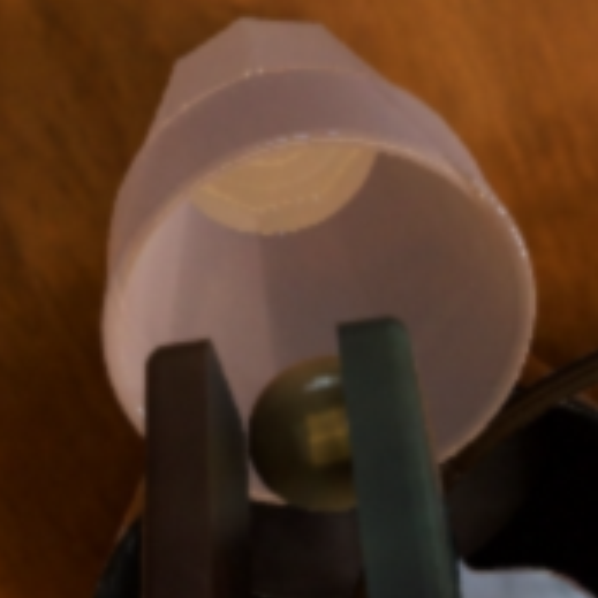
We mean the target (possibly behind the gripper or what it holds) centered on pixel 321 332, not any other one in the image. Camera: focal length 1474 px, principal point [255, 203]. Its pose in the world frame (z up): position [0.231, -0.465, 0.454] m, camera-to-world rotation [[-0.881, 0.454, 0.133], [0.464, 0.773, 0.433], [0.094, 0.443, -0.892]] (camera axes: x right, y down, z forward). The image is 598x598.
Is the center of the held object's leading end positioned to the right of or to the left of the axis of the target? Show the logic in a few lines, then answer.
Leading end at [324, 417], target at [321, 332]
Gap along the axis ≈ 17.0 mm
Pushed straight in, it lands at [304, 333]
Its miss has a component of 16.9 px to the left
Scale that way ≈ 8.61 px/mm
Offset = 16.9 / 8.61 = 2.0 mm
Answer: left
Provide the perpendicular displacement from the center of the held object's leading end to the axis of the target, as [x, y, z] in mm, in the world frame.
[-1.8, 0.9, 0.0]
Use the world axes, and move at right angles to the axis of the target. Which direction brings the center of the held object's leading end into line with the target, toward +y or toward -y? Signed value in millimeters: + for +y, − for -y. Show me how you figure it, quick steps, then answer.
Move to the right ≈ 2.0 mm, along [-0.97, 0.26, 0.00]
Move away from the viewer ≈ 0.4 mm, along [0.26, 0.97, 0.00]
y: 2.0 × 0.26 + 0.4 × 0.97 = 0.9 mm
Answer: 0.9
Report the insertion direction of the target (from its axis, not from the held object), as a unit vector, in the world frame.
[0.00, 0.00, -1.00]
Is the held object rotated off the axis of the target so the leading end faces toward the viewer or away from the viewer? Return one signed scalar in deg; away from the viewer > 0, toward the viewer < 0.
4
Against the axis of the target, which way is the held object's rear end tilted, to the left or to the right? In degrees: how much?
right, 1 degree
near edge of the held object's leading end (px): [307, 351]
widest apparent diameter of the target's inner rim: 402 px
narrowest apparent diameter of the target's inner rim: 340 px
